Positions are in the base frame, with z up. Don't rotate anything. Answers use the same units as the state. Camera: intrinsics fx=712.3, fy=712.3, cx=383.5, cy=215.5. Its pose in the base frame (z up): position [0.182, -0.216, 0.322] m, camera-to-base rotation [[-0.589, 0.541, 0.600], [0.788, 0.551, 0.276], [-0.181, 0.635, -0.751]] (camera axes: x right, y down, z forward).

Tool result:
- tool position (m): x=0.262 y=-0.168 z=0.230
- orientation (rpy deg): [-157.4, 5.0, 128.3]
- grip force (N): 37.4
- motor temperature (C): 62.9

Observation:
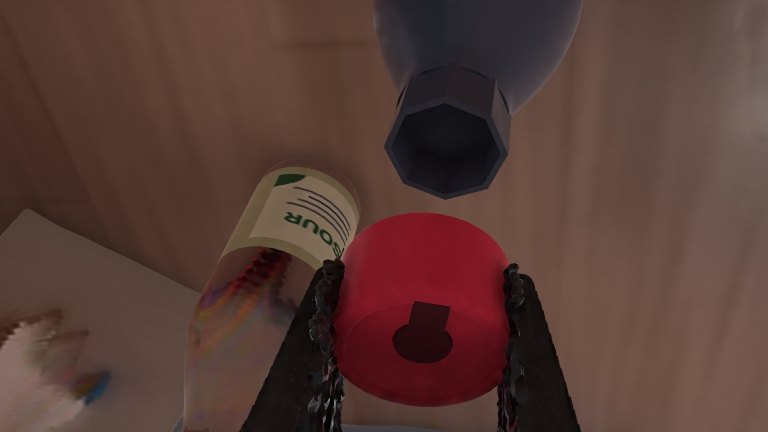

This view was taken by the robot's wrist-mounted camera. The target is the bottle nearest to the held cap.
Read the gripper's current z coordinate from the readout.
0.230
